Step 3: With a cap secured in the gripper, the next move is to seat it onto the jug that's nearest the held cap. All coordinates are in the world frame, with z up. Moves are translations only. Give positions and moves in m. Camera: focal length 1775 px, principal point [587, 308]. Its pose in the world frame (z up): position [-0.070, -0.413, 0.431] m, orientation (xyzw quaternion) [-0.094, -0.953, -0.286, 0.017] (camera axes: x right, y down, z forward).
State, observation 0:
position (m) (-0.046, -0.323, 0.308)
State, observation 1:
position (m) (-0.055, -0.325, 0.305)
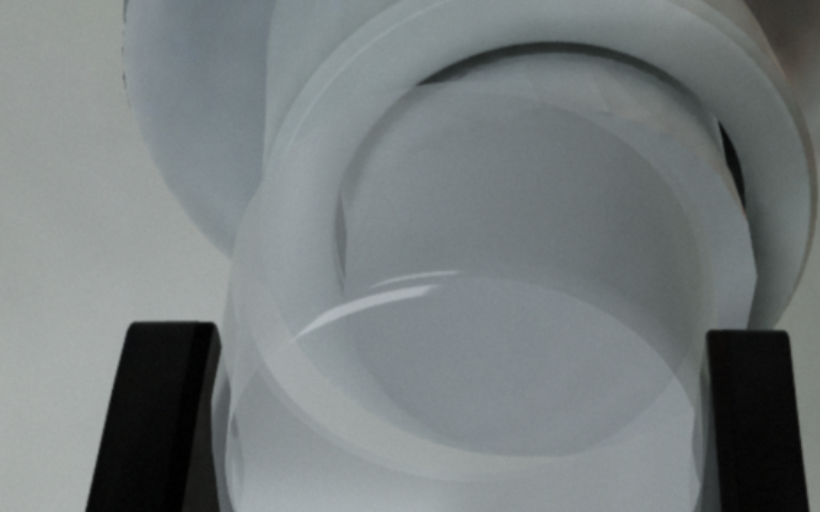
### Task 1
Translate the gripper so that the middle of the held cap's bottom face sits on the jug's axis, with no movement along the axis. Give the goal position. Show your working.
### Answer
Now at (-0.055, -0.325, 0.305)
Move by (-0.007, 0.004, 0.000)
x: -0.055 - 0.007 = -0.062
y: -0.325 + 0.004 = -0.321
z: 0.305 + 0.000 = 0.305
Final answer: (-0.062, -0.321, 0.305)
